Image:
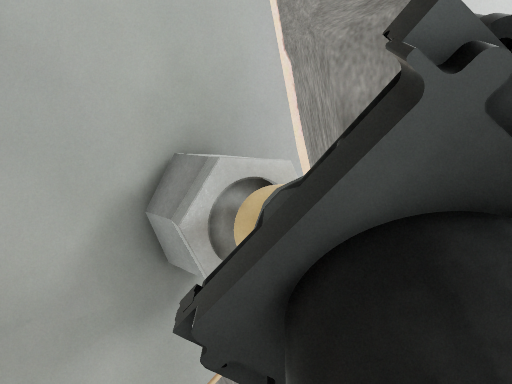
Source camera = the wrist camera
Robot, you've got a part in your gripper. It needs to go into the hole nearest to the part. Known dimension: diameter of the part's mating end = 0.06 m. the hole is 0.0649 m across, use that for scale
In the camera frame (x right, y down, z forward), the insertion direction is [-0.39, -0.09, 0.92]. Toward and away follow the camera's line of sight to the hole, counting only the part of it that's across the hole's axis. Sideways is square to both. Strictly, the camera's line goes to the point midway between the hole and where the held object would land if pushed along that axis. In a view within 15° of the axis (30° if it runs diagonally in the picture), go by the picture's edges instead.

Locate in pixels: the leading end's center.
(273, 226)
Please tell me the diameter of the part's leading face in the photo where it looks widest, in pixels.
84 px
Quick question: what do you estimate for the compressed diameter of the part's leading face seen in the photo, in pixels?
75 px
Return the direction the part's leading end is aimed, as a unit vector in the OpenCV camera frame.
[-0.38, -0.10, 0.92]
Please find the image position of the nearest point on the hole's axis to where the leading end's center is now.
(257, 225)
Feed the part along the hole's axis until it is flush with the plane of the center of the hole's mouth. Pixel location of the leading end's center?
(269, 225)
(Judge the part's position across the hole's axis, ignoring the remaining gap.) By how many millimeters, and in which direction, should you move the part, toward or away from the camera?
11.2 mm toward the camera
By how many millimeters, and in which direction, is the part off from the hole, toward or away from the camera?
11.2 mm away from the camera
